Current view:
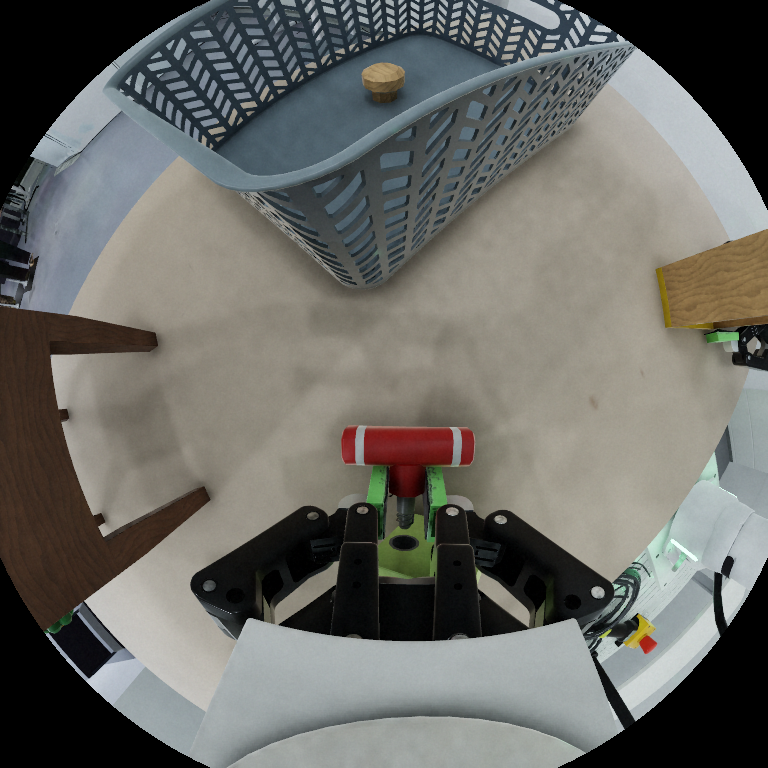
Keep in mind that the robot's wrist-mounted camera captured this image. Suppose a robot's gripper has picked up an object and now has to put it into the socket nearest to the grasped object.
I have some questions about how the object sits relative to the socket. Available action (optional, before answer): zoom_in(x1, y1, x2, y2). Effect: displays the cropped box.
zoom_in(330, 450, 450, 570)
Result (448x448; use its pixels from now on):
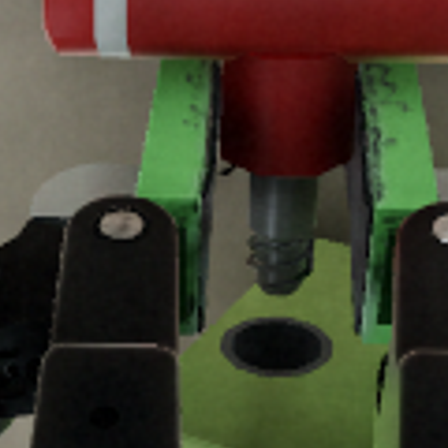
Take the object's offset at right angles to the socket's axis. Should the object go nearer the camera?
Yes
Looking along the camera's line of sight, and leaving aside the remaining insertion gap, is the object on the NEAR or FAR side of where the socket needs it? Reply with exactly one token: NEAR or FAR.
FAR
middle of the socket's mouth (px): [276, 345]
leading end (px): [279, 289]
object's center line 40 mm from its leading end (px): [289, 36]
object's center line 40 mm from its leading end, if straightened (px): [293, 35]
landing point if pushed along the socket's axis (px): [276, 339]
